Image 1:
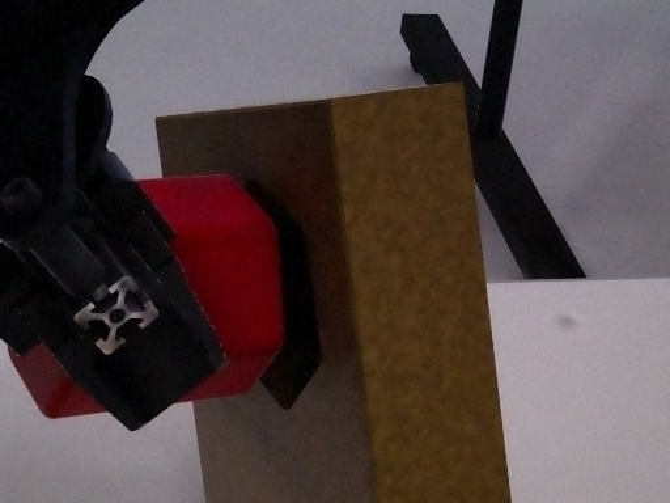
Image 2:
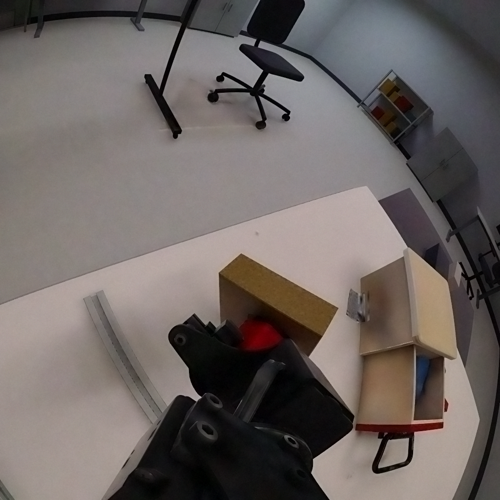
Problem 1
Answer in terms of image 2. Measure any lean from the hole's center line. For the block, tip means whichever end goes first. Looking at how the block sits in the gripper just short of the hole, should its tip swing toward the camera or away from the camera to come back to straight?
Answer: Its tip should swing 5° toward the camera.
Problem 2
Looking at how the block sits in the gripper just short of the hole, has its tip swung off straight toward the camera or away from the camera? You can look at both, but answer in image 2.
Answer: Its tip has swung 5° away from the camera.
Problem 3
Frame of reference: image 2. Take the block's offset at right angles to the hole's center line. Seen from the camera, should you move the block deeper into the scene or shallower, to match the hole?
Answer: Deeper
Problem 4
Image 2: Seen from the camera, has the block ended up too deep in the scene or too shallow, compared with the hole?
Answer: Too shallow
